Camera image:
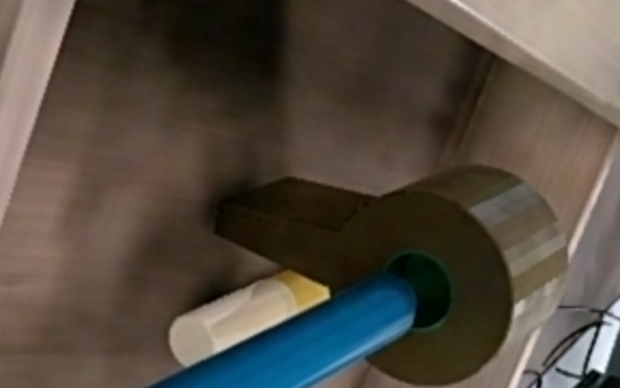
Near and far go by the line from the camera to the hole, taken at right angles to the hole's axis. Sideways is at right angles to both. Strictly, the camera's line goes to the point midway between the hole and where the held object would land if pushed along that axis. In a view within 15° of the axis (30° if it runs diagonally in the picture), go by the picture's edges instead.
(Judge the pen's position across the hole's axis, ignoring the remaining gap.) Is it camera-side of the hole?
No.
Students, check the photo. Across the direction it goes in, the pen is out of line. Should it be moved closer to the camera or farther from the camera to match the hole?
Closer
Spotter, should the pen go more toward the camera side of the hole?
Yes
